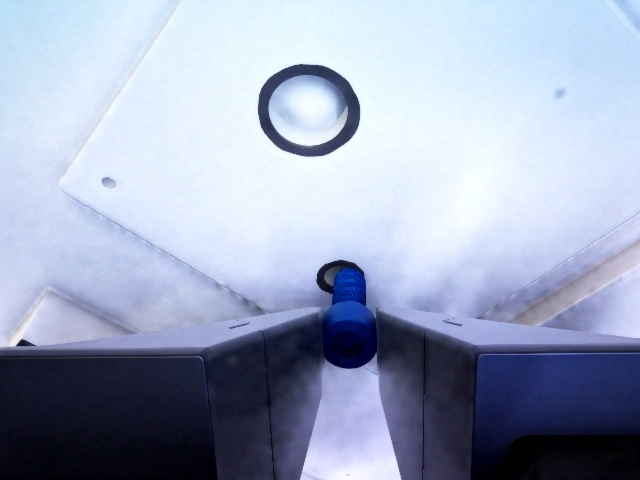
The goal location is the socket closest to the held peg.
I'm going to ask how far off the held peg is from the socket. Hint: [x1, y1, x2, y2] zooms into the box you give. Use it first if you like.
[250, 220, 430, 400]
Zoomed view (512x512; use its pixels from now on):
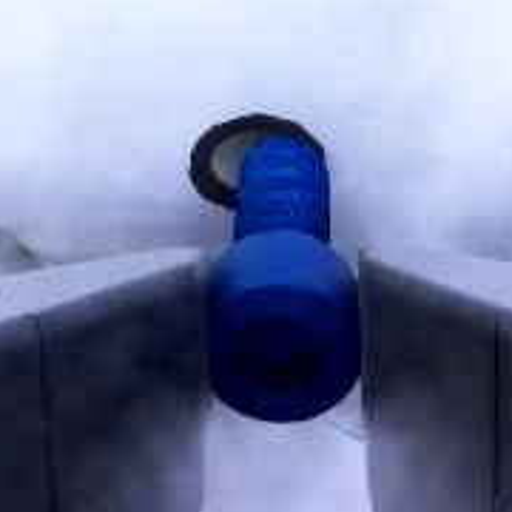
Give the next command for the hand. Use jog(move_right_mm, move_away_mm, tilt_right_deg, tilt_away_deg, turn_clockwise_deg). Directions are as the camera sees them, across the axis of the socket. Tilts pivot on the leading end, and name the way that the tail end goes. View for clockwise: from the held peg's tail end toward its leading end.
jog(-2.5, 2.3, 0, 16, 0)
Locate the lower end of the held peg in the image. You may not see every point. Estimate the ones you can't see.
x=283, y=175
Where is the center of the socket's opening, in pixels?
x=256, y=165
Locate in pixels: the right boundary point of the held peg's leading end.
x=329, y=175
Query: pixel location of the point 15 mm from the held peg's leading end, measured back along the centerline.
x=284, y=259
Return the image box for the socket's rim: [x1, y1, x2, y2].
[209, 130, 303, 198]
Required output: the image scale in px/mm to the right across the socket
10.6
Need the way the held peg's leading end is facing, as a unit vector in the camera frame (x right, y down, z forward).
[0.04, -0.40, 0.92]
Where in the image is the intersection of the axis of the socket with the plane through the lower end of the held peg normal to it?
x=256, y=193
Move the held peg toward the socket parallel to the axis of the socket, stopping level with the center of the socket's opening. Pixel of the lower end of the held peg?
x=283, y=147
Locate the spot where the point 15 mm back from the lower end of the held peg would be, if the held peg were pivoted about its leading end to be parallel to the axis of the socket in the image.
x=284, y=298
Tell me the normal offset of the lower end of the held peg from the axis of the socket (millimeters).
3
